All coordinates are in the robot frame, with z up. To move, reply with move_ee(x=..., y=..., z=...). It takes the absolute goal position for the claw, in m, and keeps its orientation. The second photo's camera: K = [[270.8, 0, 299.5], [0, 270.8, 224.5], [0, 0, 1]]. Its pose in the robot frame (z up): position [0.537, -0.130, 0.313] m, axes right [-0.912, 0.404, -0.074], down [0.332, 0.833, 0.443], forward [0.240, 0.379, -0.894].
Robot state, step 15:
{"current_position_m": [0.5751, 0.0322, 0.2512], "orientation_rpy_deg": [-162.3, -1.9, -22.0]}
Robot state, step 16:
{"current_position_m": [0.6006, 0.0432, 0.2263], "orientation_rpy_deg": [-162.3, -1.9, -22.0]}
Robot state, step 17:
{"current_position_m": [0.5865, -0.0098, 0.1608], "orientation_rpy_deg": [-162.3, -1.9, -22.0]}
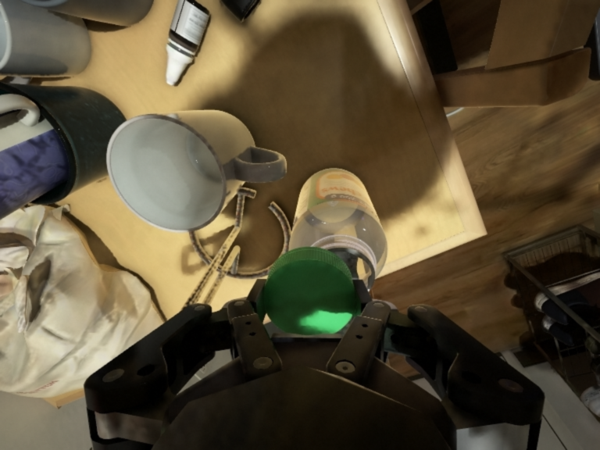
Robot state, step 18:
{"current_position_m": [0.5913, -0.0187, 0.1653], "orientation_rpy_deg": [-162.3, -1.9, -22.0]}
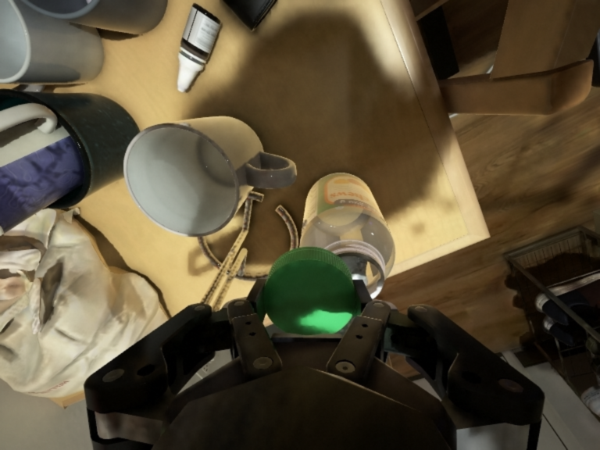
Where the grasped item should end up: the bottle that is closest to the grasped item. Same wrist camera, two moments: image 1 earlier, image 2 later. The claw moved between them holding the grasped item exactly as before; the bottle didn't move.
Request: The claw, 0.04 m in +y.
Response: move_ee(x=0.5913, y=0.0213, z=0.1653)
